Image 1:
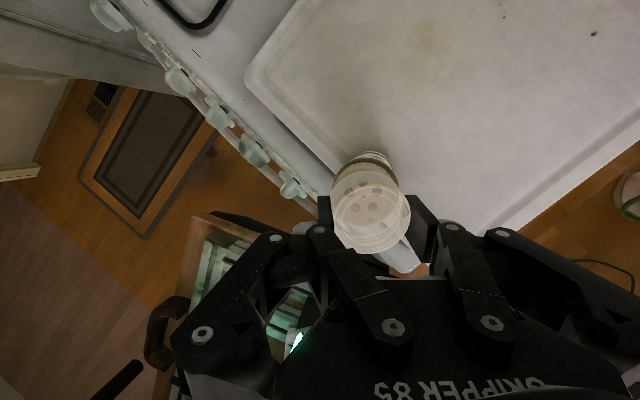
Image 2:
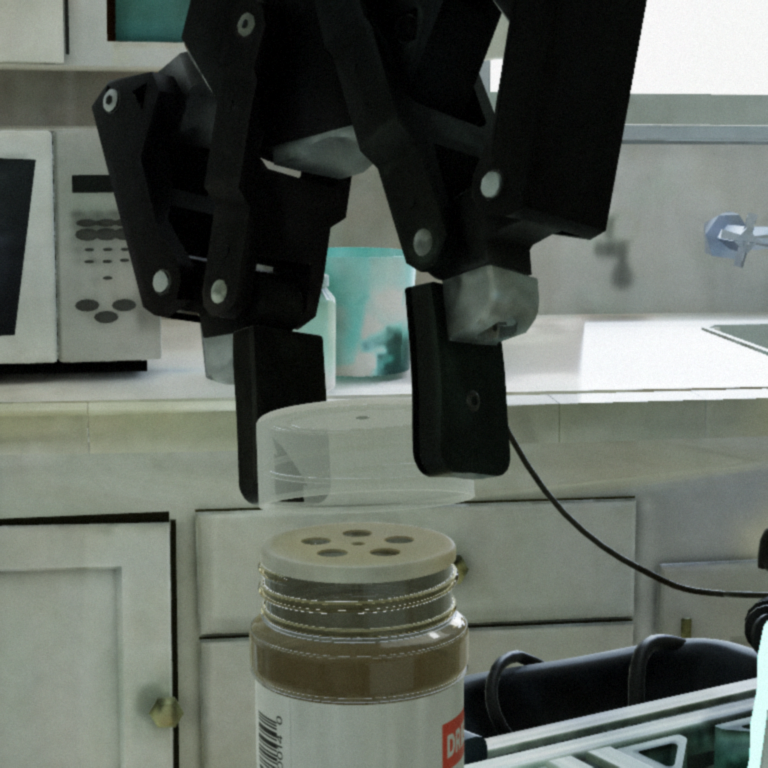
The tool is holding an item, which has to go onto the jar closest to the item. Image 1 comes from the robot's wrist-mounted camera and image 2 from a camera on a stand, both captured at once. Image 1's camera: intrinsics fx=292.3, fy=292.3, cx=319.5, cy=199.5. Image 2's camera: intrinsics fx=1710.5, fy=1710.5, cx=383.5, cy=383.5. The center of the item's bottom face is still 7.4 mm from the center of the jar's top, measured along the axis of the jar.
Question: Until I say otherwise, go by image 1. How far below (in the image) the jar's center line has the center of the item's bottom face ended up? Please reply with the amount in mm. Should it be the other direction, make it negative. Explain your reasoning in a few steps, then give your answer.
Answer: Leading end at (364, 206), jar at (363, 196)
Gap along the axis ≈ 7.4 mm
Pushed straight on, it lands at (365, 203)
Its miss has a component of 6.7 px toward the bottom of the picture
Scale that way ≈ 1.6 px/mm
Offset = 6.7 / 1.6 = 4.2 mm
Answer: 4.2

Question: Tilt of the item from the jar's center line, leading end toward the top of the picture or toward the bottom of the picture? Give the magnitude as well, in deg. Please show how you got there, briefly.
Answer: Leading end at (364, 206)
10 mm back along its center line: (367, 213)
If it were straight, that would be at (363, 210)
The difference has a component of 3.6 px toward the bottom of the picture
At about 1.74 px/mm, that's 3.6 / 1.74 = 2.1 mm
Its back end leans asin(2.1 / 10) = 12° that way, so its leading end points toward the top of the picture
Answer: up, 12 deg

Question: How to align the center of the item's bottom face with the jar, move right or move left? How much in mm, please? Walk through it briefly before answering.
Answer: Leading end at (364, 206), jar at (363, 196)
Gap along the axis ≈ 7.4 mm
Pushed straight on, it lands at (365, 203)
Its miss has a component of 1.8 px right
Scale that way ≈ 1.66 px/mm
Offset = 1.8 / 1.66 = 1.1 mm
Answer: left, 1.1 mm

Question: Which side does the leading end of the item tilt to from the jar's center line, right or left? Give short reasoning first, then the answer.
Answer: Leading end at (364, 206)
10 mm back along its center line: (367, 213)
If it were straight, that would be at (363, 210)
The difference has a component of 4.1 px right
At about 1.82 px/mm, that's 4.1 / 1.82 = 2.3 mm
Its back end leans asin(2.3 / 10) = 13° that way, so its leading end points left
Answer: left
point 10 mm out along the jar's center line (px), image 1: (362, 199)
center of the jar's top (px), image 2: (358, 542)
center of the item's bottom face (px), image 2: (366, 502)
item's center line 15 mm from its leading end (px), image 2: (363, 429)
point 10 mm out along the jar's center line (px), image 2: (357, 493)
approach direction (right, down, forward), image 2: [0.01, 0.99, 0.14]
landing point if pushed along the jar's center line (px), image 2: (367, 538)

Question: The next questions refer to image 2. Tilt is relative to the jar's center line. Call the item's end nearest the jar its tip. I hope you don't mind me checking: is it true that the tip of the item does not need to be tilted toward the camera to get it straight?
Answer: Yes

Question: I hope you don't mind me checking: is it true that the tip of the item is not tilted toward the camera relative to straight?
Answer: No
